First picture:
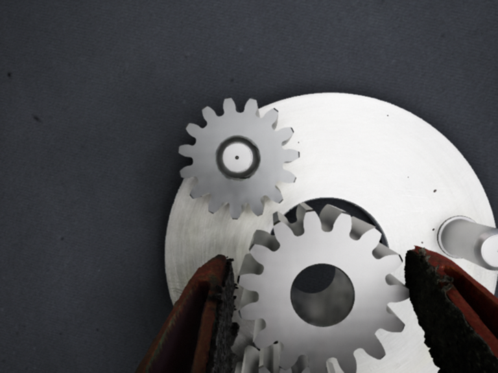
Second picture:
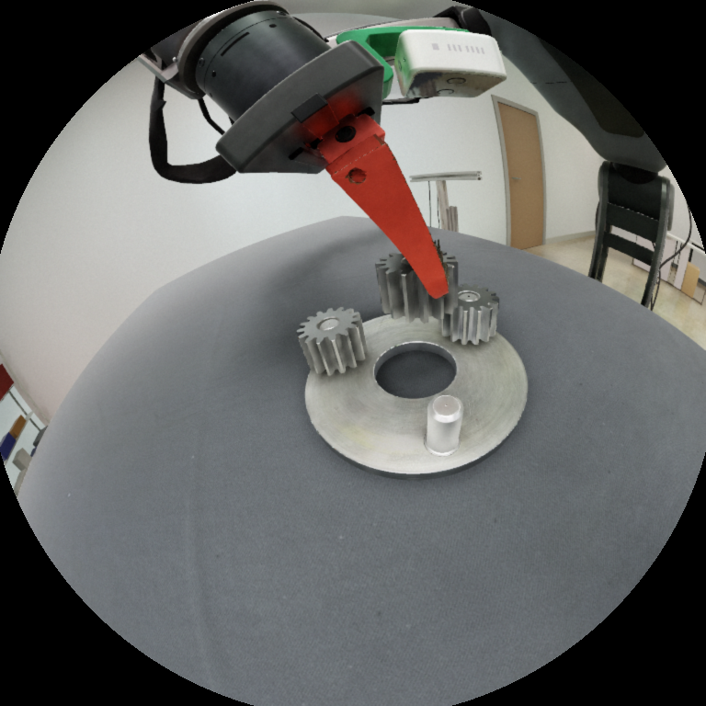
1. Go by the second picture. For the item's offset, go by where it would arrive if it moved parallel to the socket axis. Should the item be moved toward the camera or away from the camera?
toward the camera

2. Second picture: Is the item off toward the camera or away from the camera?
away from the camera

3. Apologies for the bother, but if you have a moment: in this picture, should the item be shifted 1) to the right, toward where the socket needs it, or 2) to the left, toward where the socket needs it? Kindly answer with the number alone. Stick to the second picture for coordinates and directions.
2
